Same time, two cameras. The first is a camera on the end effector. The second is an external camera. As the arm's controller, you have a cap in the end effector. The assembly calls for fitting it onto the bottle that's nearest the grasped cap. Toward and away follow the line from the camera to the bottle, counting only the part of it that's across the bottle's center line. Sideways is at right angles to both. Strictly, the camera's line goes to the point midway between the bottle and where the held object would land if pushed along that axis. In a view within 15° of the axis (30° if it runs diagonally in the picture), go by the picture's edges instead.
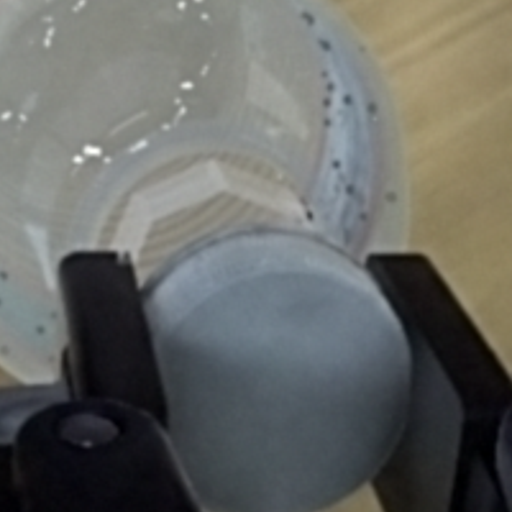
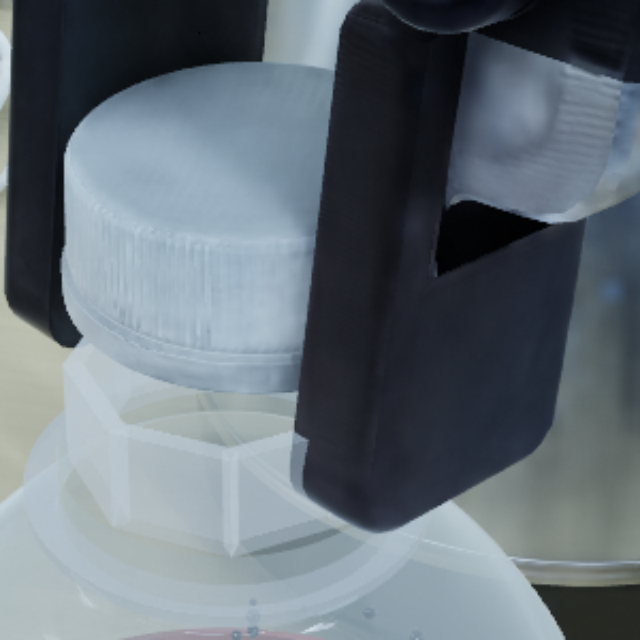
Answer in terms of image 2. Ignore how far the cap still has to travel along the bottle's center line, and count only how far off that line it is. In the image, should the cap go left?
Yes
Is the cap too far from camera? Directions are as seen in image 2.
Yes
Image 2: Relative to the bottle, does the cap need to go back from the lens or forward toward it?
Forward toward the lens, 7.3 mm.
